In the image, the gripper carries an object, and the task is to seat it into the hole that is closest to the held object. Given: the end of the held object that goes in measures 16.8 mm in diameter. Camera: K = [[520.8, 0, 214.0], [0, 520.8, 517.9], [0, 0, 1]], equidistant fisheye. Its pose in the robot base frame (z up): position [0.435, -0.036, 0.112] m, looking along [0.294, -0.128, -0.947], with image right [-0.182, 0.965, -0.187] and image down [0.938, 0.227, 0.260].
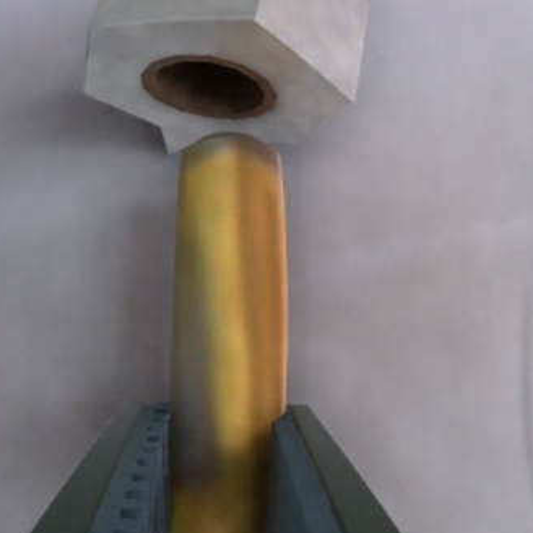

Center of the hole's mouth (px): (208, 89)
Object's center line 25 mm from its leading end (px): (224, 289)
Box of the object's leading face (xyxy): [190, 126, 274, 160]
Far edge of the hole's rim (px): (204, 112)
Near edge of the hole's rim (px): (212, 62)
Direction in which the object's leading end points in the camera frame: [0.05, -0.96, -0.28]
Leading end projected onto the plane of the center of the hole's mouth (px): (240, 107)
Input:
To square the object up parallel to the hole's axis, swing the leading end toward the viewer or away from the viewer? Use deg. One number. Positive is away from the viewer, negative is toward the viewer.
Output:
-2.0
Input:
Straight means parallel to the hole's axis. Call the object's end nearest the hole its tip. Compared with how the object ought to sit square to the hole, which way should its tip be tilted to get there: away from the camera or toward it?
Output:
Toward it
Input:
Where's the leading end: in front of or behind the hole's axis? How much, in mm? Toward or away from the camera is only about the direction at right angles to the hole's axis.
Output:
4.3 mm behind
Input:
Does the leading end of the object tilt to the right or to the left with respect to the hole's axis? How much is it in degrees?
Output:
7.3 degrees left
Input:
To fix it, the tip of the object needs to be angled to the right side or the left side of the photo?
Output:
It needs to be angled to the right side.
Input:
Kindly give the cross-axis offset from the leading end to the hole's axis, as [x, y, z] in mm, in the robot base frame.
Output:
[0.0, -4.3, 5.6]
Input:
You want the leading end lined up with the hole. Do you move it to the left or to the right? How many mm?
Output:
5.6 mm left
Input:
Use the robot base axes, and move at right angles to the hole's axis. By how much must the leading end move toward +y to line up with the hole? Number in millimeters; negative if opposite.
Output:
-4.3
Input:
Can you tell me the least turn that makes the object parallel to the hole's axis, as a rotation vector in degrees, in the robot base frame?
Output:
[0, 0, -8]
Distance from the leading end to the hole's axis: 7.1 mm
